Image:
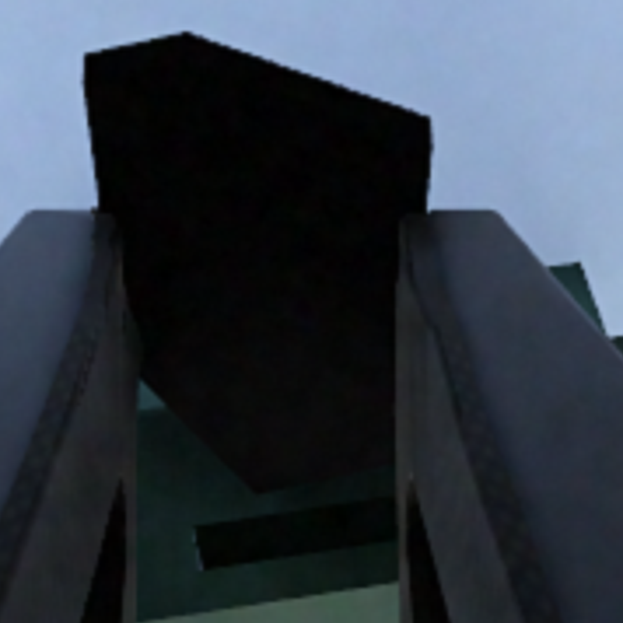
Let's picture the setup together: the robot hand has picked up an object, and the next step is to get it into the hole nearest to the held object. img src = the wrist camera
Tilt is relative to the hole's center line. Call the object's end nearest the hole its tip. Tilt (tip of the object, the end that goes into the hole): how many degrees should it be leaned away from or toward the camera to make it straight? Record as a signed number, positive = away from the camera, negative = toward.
8.0°
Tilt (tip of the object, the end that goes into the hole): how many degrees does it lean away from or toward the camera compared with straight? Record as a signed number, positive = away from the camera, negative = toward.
-8.0°
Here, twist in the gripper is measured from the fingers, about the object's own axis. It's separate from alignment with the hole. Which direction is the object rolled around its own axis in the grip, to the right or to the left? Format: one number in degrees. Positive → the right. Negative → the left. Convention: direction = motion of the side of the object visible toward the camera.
0.4
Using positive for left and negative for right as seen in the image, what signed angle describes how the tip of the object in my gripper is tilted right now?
-4.1°
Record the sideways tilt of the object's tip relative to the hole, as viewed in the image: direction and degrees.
Right, 4.1°
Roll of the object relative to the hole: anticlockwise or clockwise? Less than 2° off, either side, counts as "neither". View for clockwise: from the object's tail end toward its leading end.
Clockwise
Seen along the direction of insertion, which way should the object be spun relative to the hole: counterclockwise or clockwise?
It should be spun counterclockwise.
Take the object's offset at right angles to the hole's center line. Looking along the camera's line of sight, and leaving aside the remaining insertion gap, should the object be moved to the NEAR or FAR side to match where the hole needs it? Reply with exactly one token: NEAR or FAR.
NEAR
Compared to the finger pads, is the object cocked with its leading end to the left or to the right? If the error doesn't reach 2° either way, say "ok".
Right
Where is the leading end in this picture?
[302, 478]
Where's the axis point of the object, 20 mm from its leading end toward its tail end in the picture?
[250, 273]
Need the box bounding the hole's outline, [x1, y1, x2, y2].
[192, 482, 487, 571]
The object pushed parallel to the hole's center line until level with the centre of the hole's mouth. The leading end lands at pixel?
[305, 499]
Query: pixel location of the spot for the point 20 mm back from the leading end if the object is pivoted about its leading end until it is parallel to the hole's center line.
[282, 314]
